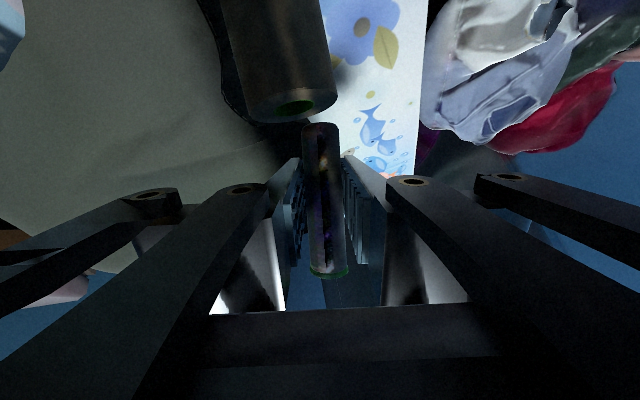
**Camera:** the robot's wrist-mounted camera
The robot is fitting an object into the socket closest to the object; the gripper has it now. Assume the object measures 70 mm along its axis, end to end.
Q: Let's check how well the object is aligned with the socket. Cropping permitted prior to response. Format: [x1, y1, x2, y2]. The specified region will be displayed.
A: [190, 20, 420, 250]
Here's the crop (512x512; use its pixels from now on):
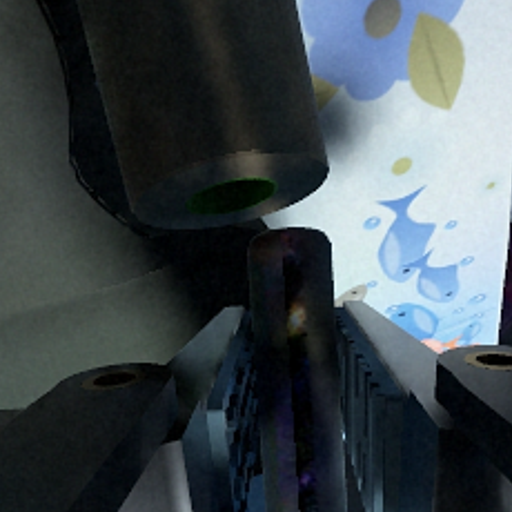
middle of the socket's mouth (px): [232, 197]
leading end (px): [288, 239]
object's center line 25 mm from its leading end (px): [294, 358]
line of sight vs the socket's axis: 73 deg
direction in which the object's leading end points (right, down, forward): [-0.05, -1.00, -0.07]
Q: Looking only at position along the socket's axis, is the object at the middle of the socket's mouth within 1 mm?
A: no
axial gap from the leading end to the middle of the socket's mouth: 12.2 mm
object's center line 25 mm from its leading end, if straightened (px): [313, 355]
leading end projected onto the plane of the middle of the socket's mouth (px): [275, 179]
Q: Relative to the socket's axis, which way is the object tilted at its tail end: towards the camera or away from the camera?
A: towards
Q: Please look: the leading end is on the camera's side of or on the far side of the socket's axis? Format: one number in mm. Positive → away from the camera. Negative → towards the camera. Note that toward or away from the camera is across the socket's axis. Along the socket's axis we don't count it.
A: -5.0
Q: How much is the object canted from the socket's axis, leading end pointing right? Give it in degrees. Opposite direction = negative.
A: 10
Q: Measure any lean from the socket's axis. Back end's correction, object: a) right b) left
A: a
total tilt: 10 deg
